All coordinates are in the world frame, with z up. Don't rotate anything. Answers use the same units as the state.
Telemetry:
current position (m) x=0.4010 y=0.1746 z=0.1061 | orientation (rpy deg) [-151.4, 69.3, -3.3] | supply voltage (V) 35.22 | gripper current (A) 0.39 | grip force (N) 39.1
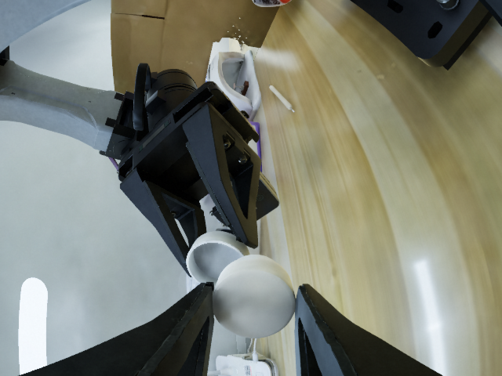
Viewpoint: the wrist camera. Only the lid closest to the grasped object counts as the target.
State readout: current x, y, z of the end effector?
x=0.4010 y=0.1746 z=0.1061
